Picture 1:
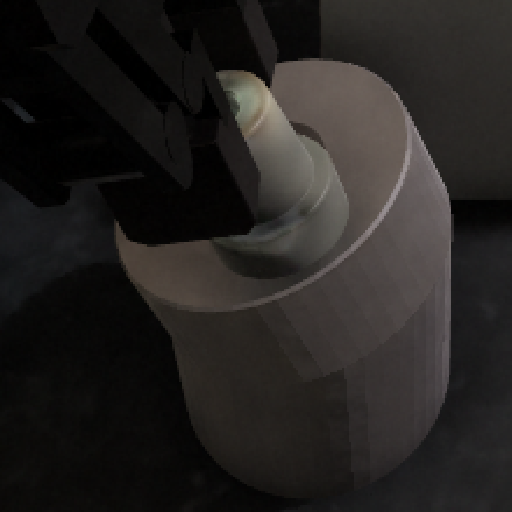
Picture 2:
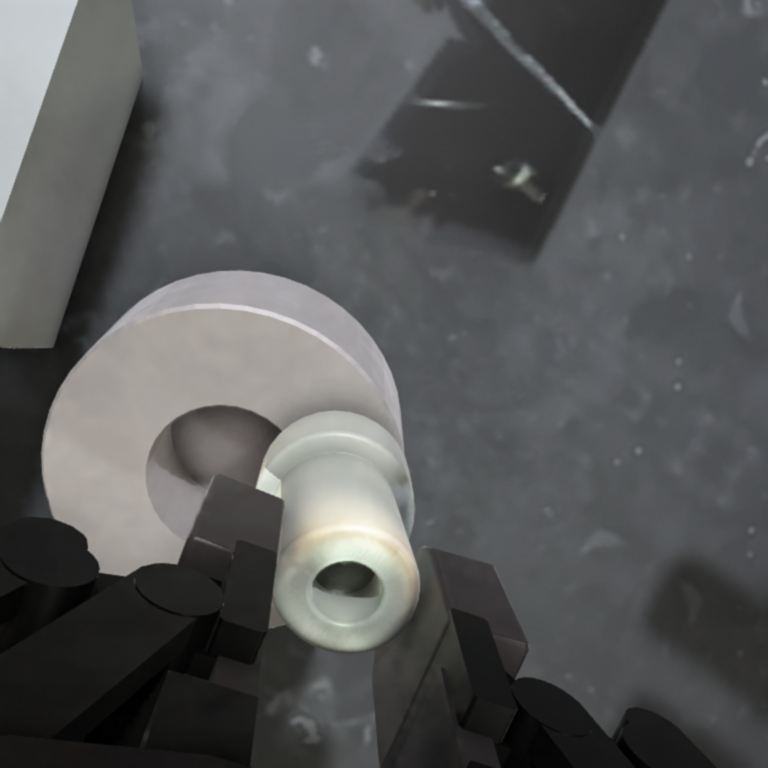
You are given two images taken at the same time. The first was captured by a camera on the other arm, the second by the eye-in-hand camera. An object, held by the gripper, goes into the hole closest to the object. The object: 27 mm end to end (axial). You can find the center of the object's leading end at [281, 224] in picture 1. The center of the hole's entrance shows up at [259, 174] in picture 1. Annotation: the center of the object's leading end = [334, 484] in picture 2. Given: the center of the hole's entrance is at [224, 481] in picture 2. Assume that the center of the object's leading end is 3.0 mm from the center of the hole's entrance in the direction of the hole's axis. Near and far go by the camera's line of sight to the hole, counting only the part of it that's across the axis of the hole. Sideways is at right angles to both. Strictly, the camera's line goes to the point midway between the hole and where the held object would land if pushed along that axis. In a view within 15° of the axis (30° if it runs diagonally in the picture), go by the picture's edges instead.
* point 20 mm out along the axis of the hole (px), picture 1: [205, 86]
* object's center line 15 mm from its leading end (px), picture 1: [251, 154]
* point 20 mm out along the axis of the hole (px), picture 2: [197, 558]
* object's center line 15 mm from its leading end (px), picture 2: [333, 529]
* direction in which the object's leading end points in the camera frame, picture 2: [-0.05, -0.24, 0.97]
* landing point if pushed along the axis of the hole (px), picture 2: [335, 474]
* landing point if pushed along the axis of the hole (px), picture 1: [289, 237]

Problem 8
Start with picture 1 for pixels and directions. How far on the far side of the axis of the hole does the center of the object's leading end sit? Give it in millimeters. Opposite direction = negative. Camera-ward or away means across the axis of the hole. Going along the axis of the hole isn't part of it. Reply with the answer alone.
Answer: -15.1

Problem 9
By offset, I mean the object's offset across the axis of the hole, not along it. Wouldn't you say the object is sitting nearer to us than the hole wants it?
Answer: Yes

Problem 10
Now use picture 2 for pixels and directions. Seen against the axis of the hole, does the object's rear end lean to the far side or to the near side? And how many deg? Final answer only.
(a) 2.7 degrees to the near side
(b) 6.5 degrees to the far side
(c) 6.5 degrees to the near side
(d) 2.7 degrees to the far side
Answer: c
